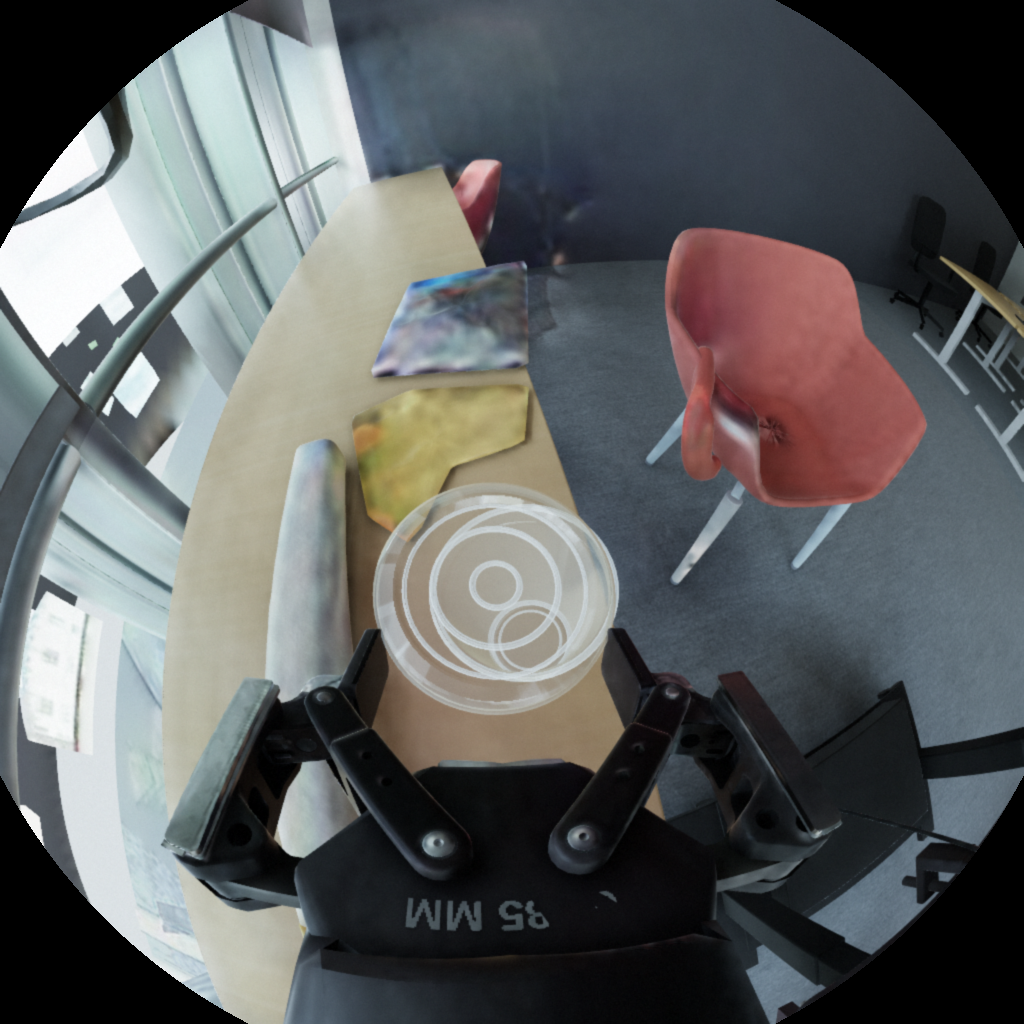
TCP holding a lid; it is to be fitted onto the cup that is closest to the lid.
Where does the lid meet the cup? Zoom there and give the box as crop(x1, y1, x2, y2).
crop(270, 400, 690, 820)
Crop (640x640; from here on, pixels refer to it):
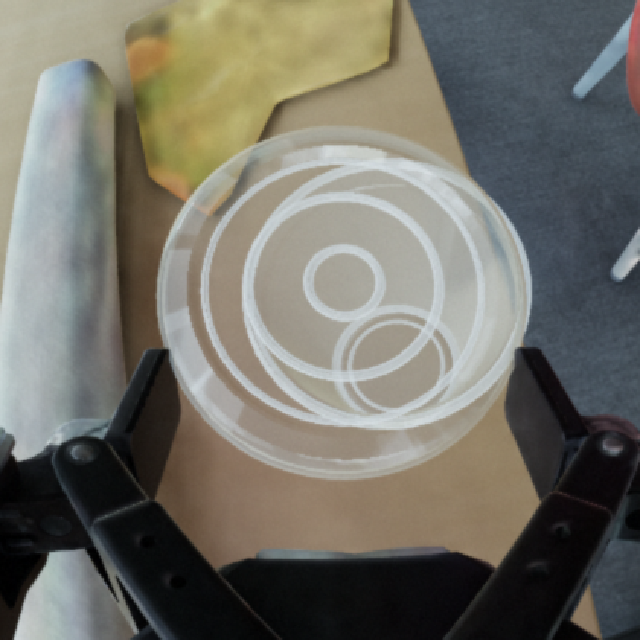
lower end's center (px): (343,292)
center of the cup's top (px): (384,281)
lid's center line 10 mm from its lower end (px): (345,279)
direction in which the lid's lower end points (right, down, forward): [-0.09, 0.50, 0.86]
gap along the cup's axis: 30.6 mm
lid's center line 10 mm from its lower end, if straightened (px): (338,278)
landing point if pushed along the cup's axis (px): (354,325)
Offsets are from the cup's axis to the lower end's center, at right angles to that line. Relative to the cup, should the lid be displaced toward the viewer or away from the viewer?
Away from the viewer
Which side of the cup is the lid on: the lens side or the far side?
the lens side
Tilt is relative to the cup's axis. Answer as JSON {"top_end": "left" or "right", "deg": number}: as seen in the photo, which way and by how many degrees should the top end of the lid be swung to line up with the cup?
{"top_end": "left", "deg": 9}
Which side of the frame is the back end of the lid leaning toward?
Right
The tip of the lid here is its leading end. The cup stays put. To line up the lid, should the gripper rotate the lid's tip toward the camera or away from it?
Rotate the tip 3° toward the camera.
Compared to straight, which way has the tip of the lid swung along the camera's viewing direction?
Away from the camera
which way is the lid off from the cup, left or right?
left
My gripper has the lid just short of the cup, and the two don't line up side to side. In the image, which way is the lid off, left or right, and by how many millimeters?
Left, 12.2 mm
